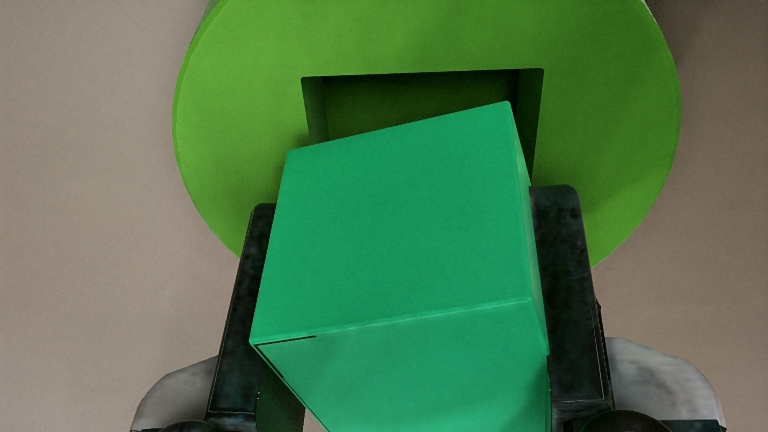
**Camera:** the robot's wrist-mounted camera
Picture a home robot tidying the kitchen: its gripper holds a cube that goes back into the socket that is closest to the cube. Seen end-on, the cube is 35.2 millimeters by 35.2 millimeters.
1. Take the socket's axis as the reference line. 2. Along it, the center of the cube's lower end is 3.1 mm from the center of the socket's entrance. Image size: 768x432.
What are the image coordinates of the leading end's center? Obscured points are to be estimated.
[425, 202]
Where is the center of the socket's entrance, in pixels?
[423, 167]
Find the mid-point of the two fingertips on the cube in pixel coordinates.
[426, 233]
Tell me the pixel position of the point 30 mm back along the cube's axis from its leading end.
[424, 359]
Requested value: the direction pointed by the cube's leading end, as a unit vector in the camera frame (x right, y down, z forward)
[0.05, -0.74, 0.67]
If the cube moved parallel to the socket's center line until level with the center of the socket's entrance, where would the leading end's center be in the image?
[424, 190]
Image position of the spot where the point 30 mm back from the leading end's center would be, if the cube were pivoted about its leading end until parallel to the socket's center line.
[431, 348]
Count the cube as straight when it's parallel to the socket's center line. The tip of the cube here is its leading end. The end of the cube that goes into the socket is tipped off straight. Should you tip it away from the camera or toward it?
away
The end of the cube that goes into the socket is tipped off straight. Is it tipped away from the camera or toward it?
toward
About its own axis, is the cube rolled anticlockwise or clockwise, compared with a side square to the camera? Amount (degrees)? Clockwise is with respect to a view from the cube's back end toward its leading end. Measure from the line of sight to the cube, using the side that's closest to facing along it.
Anticlockwise, 16.5 degrees
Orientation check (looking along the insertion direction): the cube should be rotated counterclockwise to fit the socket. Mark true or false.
False
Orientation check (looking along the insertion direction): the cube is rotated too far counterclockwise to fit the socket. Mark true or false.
True
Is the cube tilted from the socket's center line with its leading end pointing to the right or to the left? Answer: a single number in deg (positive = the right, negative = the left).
2.0
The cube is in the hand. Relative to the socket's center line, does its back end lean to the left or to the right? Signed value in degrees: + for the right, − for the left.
-2.0
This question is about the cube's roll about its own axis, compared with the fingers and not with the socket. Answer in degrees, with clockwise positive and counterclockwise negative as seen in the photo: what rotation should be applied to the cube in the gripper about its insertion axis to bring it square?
+9.0°
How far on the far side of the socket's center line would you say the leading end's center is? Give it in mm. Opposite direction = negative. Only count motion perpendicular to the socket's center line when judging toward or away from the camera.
5
